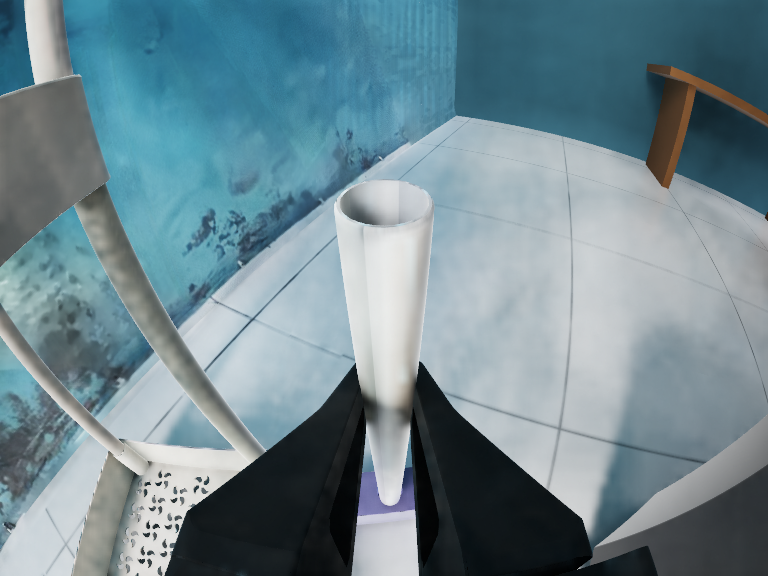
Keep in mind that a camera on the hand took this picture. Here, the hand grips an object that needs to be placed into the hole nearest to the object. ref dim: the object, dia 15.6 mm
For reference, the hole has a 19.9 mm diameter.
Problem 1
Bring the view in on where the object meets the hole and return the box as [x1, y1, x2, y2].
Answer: [350, 440, 450, 540]
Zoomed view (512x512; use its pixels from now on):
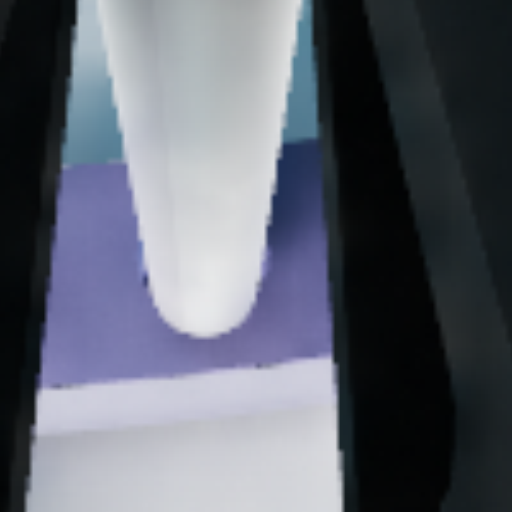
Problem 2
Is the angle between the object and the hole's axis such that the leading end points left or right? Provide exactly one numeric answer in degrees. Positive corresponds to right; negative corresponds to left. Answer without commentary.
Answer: 0
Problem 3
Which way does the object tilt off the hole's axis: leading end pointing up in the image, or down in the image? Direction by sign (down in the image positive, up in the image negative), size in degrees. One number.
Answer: -4
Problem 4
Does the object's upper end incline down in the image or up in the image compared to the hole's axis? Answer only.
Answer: Down
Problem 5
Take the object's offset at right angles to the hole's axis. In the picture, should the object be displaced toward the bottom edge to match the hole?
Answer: No
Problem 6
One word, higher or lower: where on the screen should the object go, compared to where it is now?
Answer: higher
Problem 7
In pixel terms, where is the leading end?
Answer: [204, 287]
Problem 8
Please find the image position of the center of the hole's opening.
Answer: [202, 256]
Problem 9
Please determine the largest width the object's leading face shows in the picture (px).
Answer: 104 px
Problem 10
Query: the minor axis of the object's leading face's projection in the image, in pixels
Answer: 96 px
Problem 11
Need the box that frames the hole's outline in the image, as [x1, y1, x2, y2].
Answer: [137, 196, 268, 316]
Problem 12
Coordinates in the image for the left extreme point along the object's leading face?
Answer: [152, 287]
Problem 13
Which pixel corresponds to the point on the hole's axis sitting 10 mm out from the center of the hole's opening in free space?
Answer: [202, 240]
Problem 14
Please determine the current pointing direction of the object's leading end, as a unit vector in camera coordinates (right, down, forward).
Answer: [0.02, 0.70, 0.71]
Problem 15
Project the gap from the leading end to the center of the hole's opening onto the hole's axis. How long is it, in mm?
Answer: Hard to tell from nearly end-on: about 0 to 16 mm. A look from the side would help.
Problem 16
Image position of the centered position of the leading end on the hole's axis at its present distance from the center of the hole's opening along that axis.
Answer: [202, 254]
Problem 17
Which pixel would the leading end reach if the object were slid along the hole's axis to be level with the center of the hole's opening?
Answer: [204, 288]
